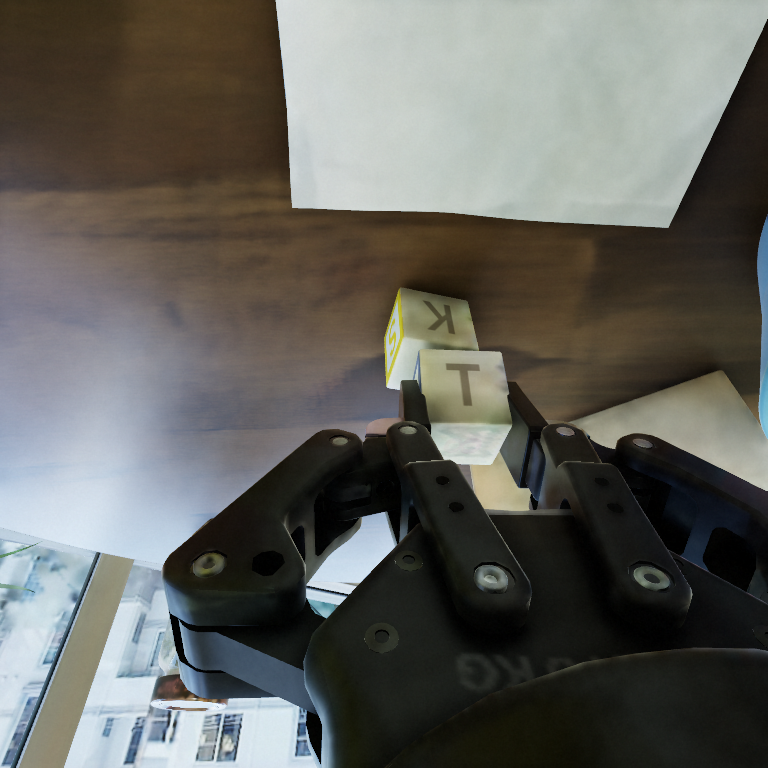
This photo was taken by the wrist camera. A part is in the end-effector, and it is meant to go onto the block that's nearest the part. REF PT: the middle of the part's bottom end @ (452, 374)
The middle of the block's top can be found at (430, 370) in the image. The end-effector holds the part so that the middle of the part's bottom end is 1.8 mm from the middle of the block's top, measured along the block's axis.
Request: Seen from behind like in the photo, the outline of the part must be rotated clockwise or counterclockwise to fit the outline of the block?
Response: clockwise
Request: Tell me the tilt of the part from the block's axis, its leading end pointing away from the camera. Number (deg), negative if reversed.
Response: -6
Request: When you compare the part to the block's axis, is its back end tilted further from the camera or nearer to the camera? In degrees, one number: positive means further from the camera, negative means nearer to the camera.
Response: 6
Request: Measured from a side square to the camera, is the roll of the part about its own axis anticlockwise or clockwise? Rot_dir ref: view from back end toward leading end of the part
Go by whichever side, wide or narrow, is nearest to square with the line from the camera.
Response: clockwise
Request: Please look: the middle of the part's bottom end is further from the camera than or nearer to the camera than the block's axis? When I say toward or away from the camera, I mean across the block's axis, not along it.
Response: further
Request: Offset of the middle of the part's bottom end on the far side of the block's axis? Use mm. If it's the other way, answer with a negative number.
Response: 1.6
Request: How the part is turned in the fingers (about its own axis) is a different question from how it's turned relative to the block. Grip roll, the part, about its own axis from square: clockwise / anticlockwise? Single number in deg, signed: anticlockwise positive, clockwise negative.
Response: -1
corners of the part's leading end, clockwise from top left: (418, 347), (502, 350), (481, 397), (408, 395)
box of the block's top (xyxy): [385, 336, 481, 399]
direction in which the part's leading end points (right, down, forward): [-0.01, -0.81, 0.58]
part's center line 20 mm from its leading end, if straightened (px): (458, 415)
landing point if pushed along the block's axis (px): (452, 370)
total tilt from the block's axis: 6 deg
